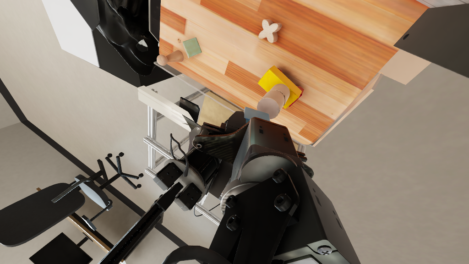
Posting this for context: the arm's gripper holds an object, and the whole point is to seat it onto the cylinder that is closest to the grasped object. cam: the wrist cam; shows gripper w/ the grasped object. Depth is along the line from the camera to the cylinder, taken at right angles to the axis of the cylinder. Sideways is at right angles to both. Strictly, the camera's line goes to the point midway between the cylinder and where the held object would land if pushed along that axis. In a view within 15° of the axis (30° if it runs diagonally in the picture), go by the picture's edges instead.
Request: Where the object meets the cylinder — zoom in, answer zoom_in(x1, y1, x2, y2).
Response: zoom_in(210, 80, 310, 180)
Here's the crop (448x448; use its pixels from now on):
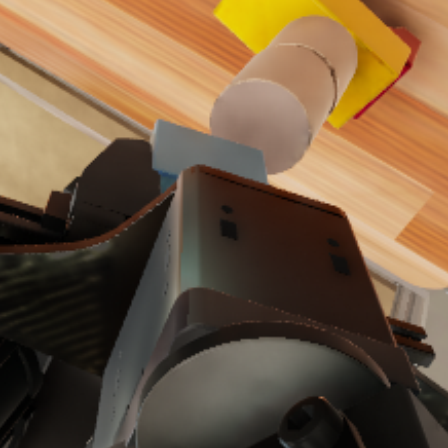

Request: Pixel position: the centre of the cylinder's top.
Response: (258, 129)

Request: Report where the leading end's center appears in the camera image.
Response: (191, 182)

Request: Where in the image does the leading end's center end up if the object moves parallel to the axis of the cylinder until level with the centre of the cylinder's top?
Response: (218, 147)

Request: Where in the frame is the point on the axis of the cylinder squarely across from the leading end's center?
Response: (233, 163)

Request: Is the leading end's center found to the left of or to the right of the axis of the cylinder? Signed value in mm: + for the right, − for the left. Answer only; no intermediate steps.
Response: -6

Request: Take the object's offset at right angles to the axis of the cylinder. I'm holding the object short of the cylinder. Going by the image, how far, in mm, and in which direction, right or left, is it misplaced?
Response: 6 mm, left

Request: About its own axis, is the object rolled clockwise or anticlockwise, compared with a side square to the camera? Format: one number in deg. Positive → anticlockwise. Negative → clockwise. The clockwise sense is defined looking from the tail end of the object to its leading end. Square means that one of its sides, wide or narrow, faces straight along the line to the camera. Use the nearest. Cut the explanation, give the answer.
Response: -19

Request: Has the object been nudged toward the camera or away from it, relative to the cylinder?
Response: Away from it

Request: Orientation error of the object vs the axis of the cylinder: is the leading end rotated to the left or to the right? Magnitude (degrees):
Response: Left, 17°

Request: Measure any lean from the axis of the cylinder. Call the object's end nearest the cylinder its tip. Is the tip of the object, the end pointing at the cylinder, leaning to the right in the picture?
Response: No

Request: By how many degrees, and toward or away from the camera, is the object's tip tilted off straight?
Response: 11 degrees, away from the camera.
